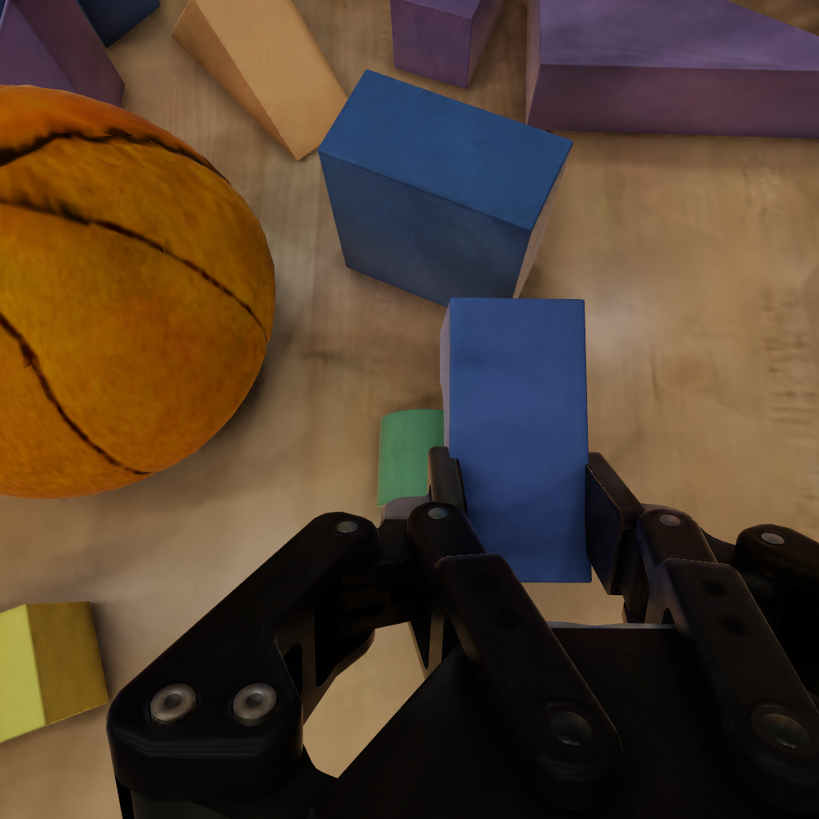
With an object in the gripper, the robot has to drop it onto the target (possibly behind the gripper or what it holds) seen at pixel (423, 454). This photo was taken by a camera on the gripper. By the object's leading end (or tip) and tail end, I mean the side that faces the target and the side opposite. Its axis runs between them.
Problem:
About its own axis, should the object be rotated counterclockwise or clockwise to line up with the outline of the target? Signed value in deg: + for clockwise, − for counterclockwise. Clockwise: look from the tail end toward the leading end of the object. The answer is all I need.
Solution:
0
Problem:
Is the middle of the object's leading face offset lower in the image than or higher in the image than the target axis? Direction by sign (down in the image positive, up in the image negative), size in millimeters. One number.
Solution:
2.1
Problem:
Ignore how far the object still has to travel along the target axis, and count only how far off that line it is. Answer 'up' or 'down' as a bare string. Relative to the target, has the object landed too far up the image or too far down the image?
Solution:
down
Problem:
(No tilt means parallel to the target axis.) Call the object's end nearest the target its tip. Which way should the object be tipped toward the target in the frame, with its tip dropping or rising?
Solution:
dropping
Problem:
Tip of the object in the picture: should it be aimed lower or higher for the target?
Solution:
lower
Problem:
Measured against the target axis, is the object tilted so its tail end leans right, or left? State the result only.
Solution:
Right
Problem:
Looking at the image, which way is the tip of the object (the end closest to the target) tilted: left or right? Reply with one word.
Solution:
left
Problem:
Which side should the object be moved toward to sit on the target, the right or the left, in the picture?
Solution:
left
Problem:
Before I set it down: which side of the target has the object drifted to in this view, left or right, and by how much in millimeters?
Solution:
Right, 23.4 millimeters
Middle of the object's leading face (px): [495, 443]
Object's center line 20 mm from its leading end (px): [507, 440]
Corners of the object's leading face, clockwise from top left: [439, 330], [549, 332], [553, 561], [439, 560]
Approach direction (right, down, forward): [0.03, 0.29, 0.96]
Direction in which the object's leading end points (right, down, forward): [-0.03, 0.11, 0.99]
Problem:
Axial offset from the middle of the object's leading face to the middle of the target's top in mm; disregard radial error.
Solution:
Can't tell exactly when looking along the axis: about 17 to 40 mm. A look from the side would settle it.
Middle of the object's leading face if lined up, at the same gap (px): [423, 438]
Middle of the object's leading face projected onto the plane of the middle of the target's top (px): [487, 459]
